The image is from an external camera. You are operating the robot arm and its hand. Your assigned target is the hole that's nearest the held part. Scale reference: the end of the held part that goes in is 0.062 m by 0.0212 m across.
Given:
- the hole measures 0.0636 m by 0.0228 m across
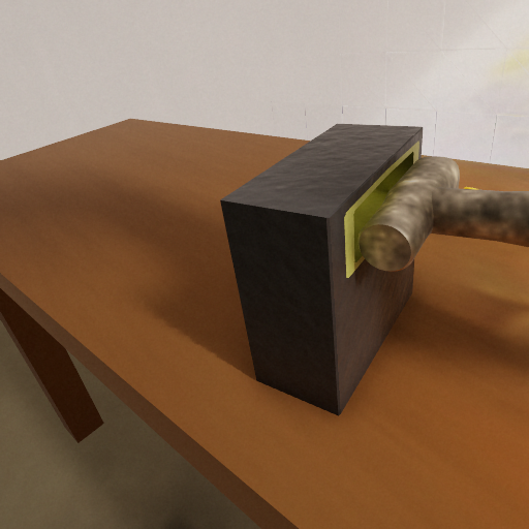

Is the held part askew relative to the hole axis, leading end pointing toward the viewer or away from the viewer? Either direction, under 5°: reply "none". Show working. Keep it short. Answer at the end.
If it were straight, the held part would be seen about 72° from end-on
It's seen about 71° from end-on
Its tail end leans 72 - 71 = 1° toward the viewer, so its leading end points away from the viewer
Answer: none

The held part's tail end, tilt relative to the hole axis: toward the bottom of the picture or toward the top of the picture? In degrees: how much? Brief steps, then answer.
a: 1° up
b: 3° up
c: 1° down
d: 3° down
Leading end at [386, 206]
30 mm back along its center line: [467, 213]
If it were straight, that would be at [467, 217]
The difference has a component of 4.1 px toward the top of the picture
At about 2.83 px/mm, that's 4.1 / 2.83 = 1.4 mm
Its tail end leans asin(1.4 / 30) = 3° that way, so its leading end points toward the bottom of the picture
Answer: b

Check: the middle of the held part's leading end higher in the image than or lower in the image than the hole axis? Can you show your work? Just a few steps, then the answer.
Leading end at [386, 206], hole at [387, 202]
Gap along the axis ≈ 0.7 mm
Pushed straight in, it lands at [384, 206]
Its miss has a component of 4.1 px toward the bottom of the picture
Scale that way ≈ 2.54 px/mm
Offset = 4.1 / 2.54 = 1.6 mm
Answer: lower

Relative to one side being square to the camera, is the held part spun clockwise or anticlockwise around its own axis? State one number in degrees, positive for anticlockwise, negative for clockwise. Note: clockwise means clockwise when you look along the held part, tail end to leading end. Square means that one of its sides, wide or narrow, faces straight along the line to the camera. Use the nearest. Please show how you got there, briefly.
Across its leading end, its midline runs from [385, 190] to [386, 221]
Square to the camera, that would run from [388, 189] to [383, 223]
So it's rolled about 27° anticlockwise
Answer: 27

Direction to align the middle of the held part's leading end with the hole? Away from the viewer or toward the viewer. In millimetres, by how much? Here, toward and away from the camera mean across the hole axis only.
away, 2.6 mm

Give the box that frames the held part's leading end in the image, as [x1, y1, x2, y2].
[354, 165, 410, 250]

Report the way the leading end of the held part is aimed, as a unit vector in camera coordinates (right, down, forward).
[-0.82, -0.16, 0.55]

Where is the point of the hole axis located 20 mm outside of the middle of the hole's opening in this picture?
[438, 209]

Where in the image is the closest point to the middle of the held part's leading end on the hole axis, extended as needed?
[388, 202]
